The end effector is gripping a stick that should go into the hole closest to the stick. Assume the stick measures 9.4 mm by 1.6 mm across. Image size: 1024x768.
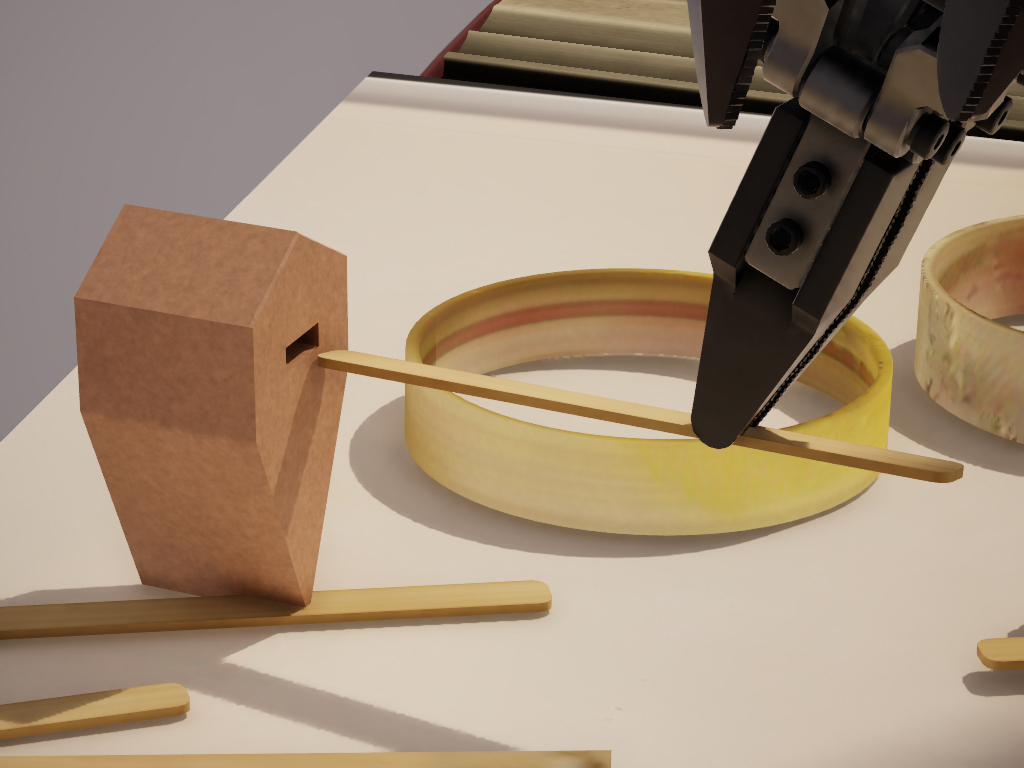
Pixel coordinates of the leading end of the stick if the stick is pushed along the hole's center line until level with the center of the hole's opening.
(321,356)

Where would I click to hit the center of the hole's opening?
(302,347)

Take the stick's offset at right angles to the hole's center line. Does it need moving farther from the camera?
No.

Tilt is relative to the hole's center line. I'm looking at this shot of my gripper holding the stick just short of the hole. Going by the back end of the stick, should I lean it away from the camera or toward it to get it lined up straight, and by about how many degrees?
Away from the camera, 6°

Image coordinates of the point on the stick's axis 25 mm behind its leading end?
(455,381)

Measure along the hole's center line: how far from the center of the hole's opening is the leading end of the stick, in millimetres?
0.8 mm

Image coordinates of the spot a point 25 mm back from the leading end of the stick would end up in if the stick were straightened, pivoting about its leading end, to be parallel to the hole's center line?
(462,380)

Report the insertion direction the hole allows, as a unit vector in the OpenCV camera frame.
[-0.92, -0.16, 0.35]

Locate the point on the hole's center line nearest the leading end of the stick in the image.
(306,348)

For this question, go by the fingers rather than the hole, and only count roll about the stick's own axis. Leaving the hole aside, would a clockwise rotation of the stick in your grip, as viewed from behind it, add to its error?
Yes

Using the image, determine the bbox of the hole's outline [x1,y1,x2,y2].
[285, 322, 318, 372]

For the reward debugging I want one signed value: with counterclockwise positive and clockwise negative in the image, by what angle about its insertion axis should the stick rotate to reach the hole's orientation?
13°

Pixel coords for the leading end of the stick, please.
(326,357)

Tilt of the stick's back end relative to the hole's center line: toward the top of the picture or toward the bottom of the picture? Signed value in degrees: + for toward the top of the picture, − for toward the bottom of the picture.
-1

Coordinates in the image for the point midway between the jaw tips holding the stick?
(711,446)

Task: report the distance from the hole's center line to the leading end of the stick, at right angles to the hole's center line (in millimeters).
8.3
